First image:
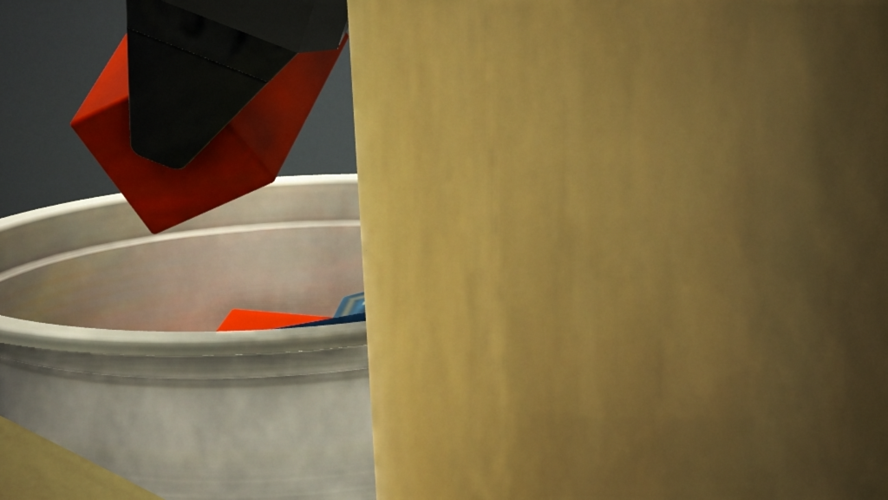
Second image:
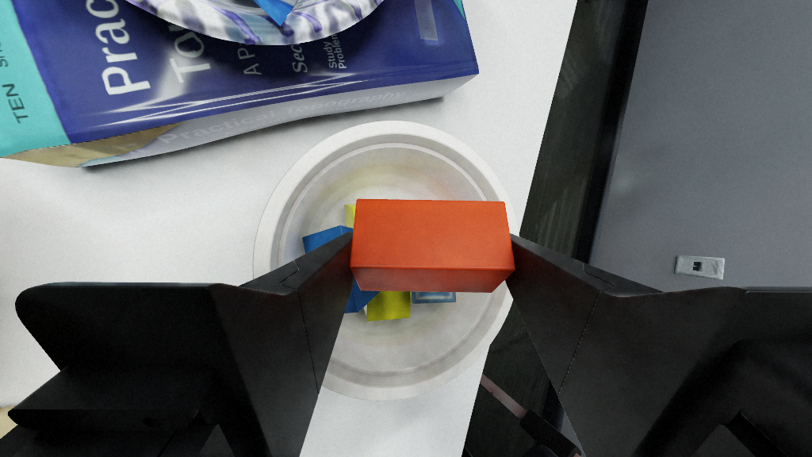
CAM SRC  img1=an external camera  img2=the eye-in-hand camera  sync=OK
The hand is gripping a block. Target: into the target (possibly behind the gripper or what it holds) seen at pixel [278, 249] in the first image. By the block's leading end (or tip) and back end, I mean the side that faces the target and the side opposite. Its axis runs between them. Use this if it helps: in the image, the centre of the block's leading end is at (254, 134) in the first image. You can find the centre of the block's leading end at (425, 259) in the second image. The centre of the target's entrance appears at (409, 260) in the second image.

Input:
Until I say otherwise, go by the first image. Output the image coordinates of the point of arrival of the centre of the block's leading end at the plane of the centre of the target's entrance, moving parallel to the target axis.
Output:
(261, 250)

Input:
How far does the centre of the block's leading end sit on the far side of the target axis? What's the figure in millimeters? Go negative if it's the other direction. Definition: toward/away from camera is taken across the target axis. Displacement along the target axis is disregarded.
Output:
0

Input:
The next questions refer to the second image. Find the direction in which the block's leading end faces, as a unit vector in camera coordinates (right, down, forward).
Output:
[-0.01, 0.41, 0.91]

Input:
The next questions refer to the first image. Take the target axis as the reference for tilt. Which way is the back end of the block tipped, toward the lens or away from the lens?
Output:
Toward the lens

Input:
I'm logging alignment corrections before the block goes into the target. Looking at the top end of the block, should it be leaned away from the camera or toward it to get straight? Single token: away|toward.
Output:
away

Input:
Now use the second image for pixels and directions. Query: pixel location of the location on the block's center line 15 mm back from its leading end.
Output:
(428, 248)

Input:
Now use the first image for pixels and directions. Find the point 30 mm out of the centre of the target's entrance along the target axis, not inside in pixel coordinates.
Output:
(269, 103)

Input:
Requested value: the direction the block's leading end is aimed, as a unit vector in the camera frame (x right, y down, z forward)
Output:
[0.52, 0.78, 0.36]

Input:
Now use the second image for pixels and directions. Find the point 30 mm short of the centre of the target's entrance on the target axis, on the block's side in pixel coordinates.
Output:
(432, 268)

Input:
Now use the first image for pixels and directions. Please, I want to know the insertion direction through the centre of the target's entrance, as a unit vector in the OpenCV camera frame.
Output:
[0.05, 0.98, 0.21]

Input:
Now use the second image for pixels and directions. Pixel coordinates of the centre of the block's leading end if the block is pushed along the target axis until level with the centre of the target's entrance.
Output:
(408, 254)

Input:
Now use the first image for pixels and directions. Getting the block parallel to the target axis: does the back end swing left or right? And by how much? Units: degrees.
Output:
29° right

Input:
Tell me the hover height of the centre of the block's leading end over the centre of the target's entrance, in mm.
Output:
24

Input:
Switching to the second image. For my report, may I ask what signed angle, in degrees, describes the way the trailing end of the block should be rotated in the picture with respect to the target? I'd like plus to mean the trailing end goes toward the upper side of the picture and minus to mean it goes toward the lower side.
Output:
-17°

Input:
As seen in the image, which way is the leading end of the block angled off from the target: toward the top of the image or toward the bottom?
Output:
bottom

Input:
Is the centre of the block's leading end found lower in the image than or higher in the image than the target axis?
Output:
Higher

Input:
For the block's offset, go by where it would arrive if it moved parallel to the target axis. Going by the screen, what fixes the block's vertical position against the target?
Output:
Bring it lower
